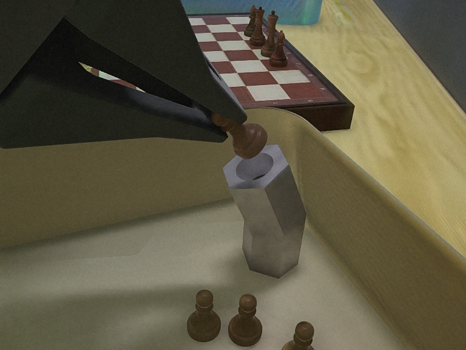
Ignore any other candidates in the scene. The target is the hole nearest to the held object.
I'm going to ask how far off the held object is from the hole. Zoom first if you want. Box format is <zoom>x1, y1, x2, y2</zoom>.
<zoom>160, 100, 320, 260</zoom>
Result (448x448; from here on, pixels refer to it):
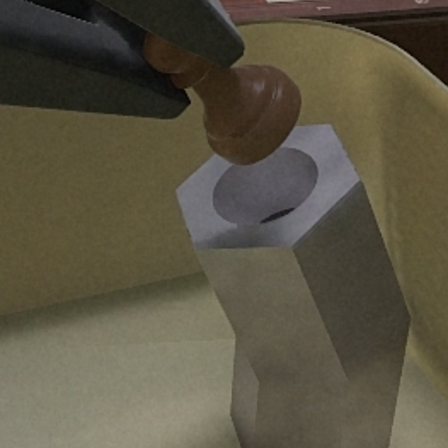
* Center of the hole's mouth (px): (264, 185)
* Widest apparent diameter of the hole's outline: 111 px
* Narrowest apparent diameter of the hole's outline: 70 px
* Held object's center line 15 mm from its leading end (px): (181, 57)
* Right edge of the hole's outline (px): (316, 163)
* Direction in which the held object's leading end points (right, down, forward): [0.67, 0.48, 0.57]
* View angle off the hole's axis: 51 degrees
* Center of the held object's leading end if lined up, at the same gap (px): (226, 96)
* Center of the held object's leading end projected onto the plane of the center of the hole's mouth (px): (299, 213)
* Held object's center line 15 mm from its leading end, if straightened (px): (224, 28)
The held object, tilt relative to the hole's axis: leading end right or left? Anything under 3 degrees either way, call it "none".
Right
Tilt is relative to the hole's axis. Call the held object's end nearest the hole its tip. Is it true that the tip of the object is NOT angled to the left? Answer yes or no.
yes
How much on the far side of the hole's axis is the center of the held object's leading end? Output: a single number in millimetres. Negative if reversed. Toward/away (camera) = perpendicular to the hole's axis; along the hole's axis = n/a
-8.5
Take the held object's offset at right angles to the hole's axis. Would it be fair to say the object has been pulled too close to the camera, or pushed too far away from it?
pulled
